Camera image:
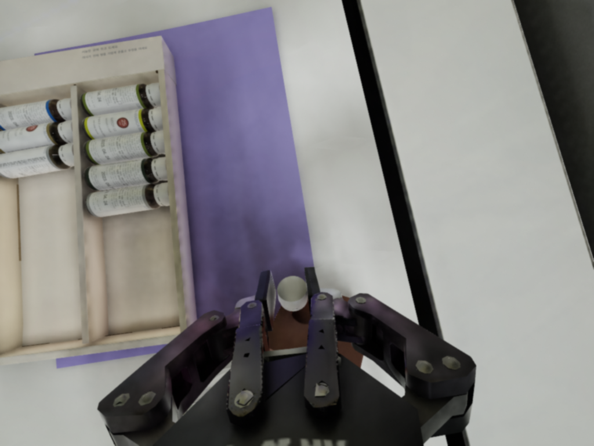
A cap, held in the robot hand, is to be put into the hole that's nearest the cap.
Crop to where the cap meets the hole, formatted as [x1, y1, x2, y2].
[250, 260, 350, 360]
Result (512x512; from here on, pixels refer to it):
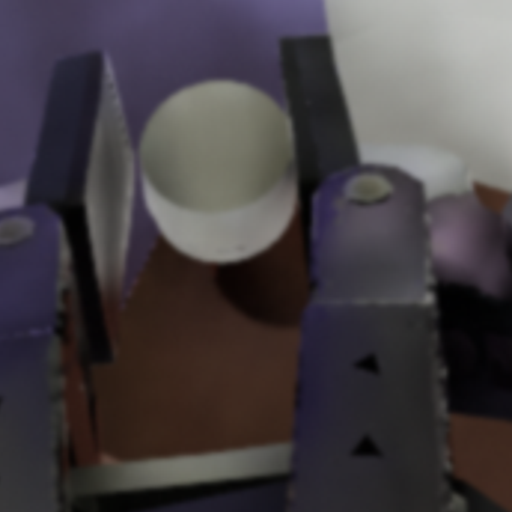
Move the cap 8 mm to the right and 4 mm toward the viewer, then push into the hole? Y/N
Yes. It's already straight, so go ahead.
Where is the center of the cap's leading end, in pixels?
(224, 196)
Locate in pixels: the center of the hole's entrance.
(288, 252)
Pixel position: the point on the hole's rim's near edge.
(299, 326)
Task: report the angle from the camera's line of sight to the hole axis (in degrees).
30.1 degrees
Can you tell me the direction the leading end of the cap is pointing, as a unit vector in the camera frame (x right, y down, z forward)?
[0.08, 0.73, 0.68]
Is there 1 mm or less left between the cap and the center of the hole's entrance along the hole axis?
no
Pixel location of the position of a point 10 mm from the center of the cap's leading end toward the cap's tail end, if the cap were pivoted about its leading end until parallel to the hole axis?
(218, 156)
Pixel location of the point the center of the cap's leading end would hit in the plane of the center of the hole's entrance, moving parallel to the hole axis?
(230, 232)
